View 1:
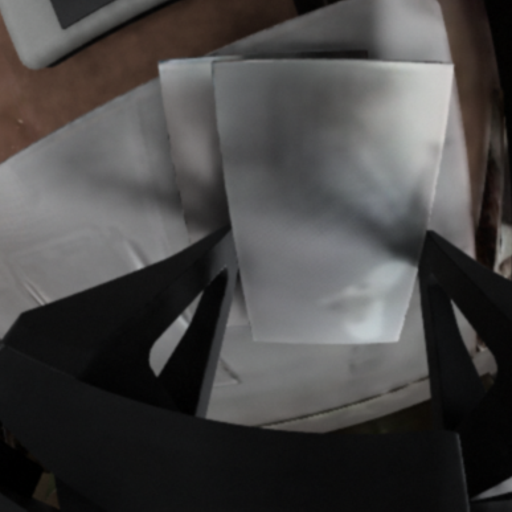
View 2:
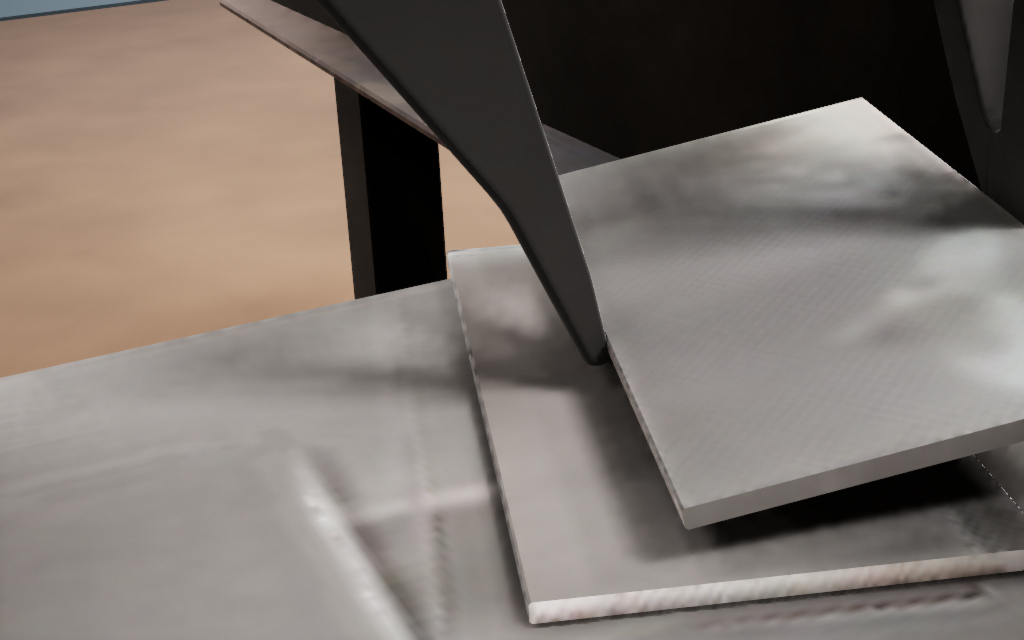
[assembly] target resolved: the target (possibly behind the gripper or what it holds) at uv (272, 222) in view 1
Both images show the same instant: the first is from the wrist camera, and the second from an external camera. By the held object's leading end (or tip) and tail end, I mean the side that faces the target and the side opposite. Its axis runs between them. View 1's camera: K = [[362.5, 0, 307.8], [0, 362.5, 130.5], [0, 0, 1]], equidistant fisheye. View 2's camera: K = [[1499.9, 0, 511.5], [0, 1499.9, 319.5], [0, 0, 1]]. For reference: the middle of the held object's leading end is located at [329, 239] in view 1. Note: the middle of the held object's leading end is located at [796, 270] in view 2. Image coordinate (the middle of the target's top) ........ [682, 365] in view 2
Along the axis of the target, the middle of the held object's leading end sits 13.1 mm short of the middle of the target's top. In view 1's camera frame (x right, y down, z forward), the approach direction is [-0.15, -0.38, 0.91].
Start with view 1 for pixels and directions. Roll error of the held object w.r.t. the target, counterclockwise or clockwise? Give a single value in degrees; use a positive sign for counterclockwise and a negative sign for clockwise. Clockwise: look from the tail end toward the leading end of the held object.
0
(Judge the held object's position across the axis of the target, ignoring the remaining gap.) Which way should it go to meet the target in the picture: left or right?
Left
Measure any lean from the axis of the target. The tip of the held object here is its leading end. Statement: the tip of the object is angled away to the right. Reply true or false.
true
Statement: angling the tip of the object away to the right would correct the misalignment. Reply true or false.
false
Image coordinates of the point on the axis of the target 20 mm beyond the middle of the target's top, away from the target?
[277, 261]
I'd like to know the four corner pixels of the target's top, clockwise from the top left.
[156, 60], [369, 49], [349, 314], [212, 327]
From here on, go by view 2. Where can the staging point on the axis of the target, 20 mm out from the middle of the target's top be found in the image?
[682, 237]
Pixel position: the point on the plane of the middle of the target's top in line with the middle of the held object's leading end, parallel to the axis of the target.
[794, 352]
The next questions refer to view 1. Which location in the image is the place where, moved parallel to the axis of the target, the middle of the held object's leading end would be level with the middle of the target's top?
[322, 215]
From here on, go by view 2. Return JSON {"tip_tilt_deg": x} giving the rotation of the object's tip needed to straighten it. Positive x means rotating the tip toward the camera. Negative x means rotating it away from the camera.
{"tip_tilt_deg": 4}
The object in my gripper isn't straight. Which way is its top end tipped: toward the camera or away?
Toward the camera.
